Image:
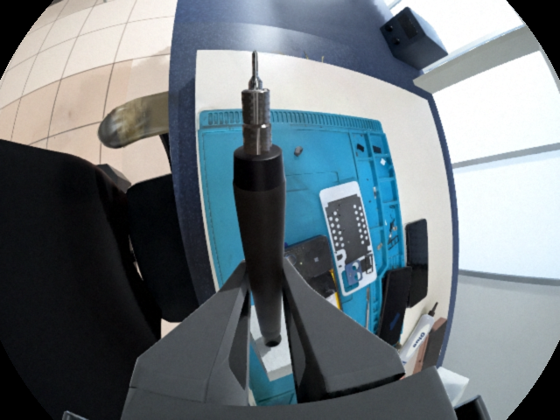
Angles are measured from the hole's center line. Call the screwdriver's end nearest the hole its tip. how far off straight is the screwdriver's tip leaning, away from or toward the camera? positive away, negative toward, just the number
+4.2°

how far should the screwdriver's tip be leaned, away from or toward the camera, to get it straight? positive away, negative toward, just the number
-4.2°
